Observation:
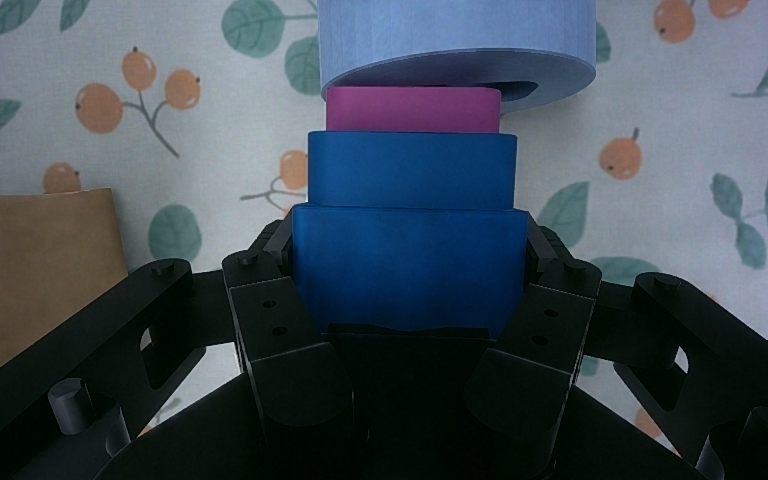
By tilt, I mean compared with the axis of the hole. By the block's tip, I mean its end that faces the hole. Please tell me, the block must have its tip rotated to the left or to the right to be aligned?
To the left.

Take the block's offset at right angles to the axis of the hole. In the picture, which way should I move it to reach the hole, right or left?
right

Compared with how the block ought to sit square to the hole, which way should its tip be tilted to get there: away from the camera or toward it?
Away from the camera

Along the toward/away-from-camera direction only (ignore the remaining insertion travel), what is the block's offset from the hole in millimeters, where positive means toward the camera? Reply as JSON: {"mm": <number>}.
{"mm": 27}

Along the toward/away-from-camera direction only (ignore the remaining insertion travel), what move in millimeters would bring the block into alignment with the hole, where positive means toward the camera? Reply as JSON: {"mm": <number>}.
{"mm": -27}
